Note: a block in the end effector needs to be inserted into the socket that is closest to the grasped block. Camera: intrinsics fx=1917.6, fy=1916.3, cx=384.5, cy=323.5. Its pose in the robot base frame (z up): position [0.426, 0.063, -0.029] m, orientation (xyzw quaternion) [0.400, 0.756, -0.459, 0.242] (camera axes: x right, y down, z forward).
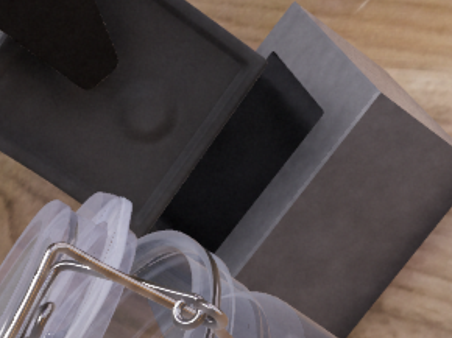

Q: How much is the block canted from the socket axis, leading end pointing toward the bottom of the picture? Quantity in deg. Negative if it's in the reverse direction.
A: +0.2

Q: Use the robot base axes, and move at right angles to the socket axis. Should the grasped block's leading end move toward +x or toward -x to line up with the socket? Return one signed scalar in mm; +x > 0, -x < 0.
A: -0.4
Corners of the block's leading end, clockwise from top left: (234, 39), (270, 62), (140, 245), (117, 204)
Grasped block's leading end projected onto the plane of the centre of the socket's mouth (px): (230, 165)
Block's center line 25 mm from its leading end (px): (109, 81)

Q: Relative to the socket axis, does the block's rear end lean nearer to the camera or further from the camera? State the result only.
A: Further

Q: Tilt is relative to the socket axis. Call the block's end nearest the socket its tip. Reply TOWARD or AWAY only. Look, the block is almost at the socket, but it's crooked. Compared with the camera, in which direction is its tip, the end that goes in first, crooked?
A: TOWARD
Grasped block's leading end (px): (189, 137)

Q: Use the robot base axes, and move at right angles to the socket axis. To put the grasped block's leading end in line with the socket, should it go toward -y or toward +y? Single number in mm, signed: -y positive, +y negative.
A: -0.6

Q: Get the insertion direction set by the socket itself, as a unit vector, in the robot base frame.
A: [0.00, 0.00, -1.00]

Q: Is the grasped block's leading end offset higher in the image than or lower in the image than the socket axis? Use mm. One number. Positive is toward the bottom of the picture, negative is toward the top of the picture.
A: +0.4

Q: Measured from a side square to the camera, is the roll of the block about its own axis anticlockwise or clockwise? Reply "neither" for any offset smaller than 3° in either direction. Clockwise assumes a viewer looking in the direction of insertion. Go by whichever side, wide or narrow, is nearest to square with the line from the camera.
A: neither

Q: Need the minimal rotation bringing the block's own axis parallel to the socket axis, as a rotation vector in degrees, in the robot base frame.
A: [-8, 0, 0]

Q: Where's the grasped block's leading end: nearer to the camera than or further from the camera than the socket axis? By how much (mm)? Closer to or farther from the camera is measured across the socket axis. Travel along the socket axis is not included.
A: Further, 0.6 mm

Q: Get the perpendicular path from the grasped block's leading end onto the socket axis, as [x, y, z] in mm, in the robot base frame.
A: [-0.4, 0.6, 0.0]
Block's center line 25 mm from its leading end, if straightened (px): (112, 83)
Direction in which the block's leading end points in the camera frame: [0.78, 0.54, 0.33]

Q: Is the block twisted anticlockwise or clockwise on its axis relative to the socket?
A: Anticlockwise

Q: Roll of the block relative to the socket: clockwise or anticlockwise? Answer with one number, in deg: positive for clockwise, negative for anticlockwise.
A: -6.1
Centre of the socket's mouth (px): (231, 164)
